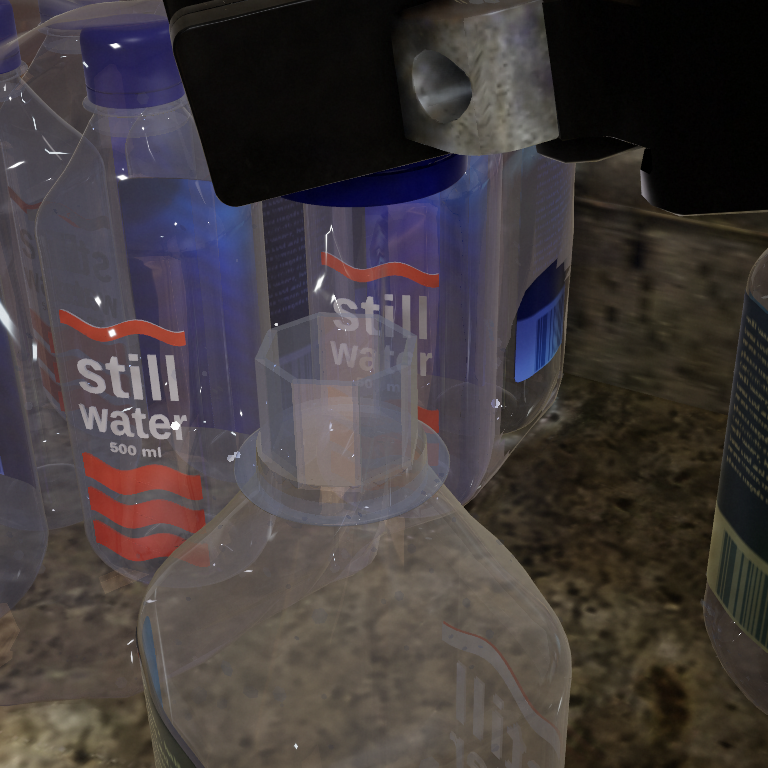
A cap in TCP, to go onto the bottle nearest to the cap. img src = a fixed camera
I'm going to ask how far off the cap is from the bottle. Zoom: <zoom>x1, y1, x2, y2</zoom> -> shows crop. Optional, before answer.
<zoom>130, 70, 570, 510</zoom>
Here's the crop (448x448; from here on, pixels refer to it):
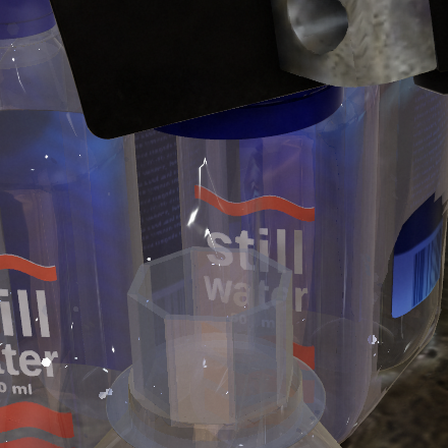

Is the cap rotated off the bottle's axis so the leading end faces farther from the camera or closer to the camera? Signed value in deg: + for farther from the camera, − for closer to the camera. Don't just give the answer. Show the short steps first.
Leading end at (232, 98)
10 mm back along its center line: (230, 23)
If it were straight, that would be at (229, 23)
The difference has a component of 0.3 px closer to the camera
At about 2.23 px/mm, that's 0.3 / 2.23 = 0.1 mm
Its tail end leans asin(0.1 / 10) = 1° that way, so its leading end points farther from the camera
=> 1

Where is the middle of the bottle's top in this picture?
(210, 282)

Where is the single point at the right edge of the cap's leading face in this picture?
(343, 95)

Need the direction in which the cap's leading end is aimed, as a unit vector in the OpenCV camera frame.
[0.02, 0.87, 0.50]

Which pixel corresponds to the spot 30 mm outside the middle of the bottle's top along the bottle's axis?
(202, 77)

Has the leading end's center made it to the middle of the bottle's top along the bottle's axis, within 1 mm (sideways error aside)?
no
